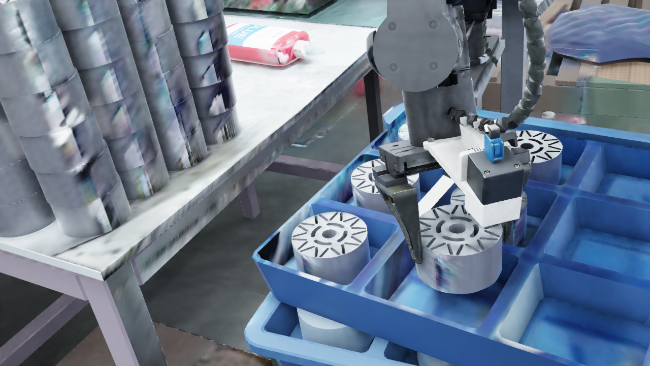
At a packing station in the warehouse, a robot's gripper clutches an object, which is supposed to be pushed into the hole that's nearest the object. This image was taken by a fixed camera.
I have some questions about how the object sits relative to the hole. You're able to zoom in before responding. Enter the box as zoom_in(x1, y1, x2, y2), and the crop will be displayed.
zoom_in(300, 76, 590, 366)
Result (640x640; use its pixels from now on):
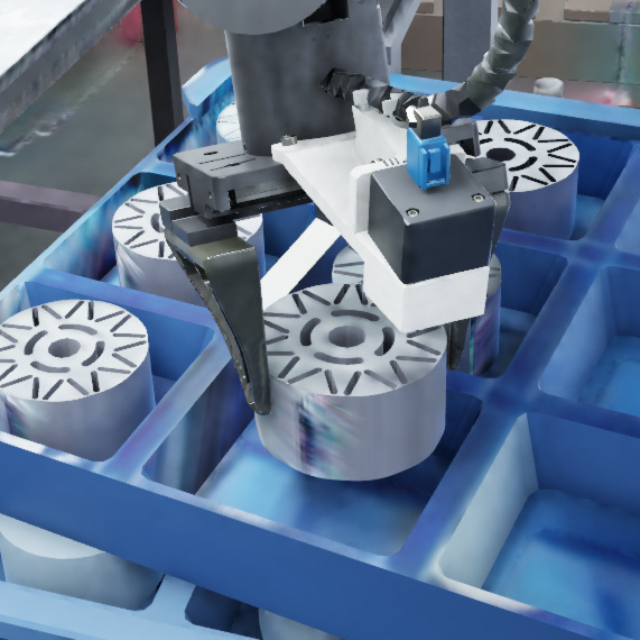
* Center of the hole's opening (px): (313, 437)
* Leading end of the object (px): (348, 418)
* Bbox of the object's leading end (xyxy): [255, 362, 444, 480]
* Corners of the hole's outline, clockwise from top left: (248, 336), (489, 399), (394, 561), (134, 475)
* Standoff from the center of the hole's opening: 3.9 mm
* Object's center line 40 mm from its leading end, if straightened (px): (346, 338)
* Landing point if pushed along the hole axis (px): (349, 426)
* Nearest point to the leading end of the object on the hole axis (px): (313, 429)
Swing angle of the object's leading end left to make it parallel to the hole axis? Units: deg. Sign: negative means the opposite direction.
0
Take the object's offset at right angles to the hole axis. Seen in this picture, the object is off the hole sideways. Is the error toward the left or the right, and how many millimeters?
Toward the right, 14.2 mm
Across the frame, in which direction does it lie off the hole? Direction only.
right
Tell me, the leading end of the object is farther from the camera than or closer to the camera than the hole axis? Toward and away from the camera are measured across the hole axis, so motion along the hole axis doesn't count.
Farther
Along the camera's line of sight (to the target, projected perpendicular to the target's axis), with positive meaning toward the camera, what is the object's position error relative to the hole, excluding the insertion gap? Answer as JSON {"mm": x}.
{"mm": -6.6}
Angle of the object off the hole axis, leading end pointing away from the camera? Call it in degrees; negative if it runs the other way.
0
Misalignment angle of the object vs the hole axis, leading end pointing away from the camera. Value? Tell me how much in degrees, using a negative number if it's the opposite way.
0
